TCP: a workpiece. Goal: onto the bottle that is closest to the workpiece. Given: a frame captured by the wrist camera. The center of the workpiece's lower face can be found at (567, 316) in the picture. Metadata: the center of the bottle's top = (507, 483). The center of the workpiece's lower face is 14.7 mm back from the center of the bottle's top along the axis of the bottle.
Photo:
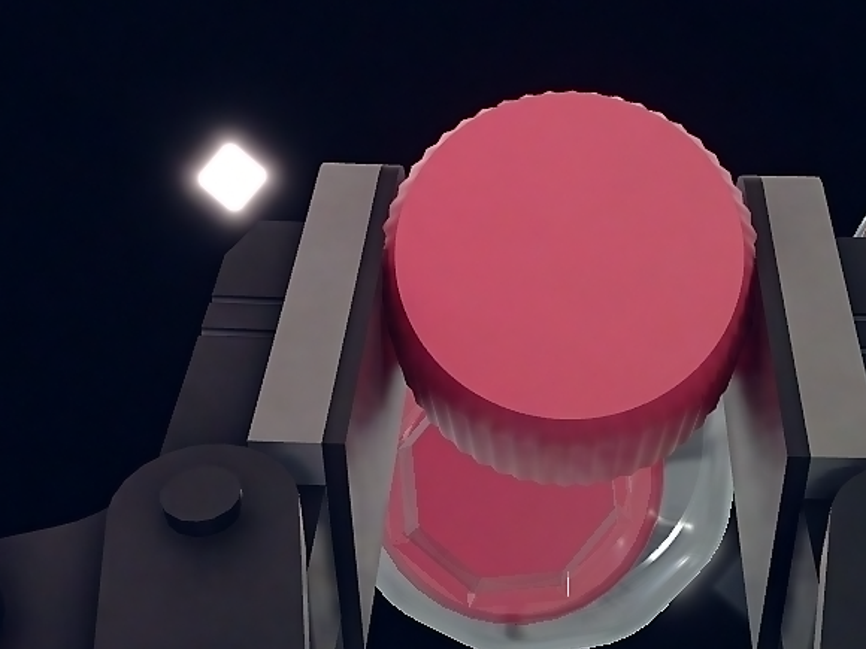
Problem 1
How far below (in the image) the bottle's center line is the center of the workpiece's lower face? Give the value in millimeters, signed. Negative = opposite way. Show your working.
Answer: Leading end at (567, 316), bottle at (507, 483)
Gap along the axis ≈ 14.7 mm
Pushed straight on, it lands at (568, 323)
Its miss has a component of 160.1 px up in the image
Scale that way ≈ 10.34 px/mm
Offset = 160.1 / 10.34 = 15.5 mm
=> -15.5

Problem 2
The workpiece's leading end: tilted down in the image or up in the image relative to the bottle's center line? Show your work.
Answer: Leading end at (567, 316)
10 mm back along its center line: (568, 277)
If it were straight, that would be at (566, 310)
The difference has a component of 33.5 px up in the image
At about 12.34 px/mm, that's 33.5 / 12.34 = 2.7 mm
Its tail end leans asin(2.7 / 10) = 16° that way, so its leading end points down in the image
=> Down

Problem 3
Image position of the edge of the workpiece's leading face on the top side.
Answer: (567, 156)

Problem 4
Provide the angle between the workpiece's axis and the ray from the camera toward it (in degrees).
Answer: 19

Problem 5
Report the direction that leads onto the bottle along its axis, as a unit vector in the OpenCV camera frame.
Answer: [0.01, 0.02, 1.00]

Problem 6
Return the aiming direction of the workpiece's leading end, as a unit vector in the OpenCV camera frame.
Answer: [-0.01, 0.29, 0.96]

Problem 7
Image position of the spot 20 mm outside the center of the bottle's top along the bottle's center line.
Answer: (496, 497)
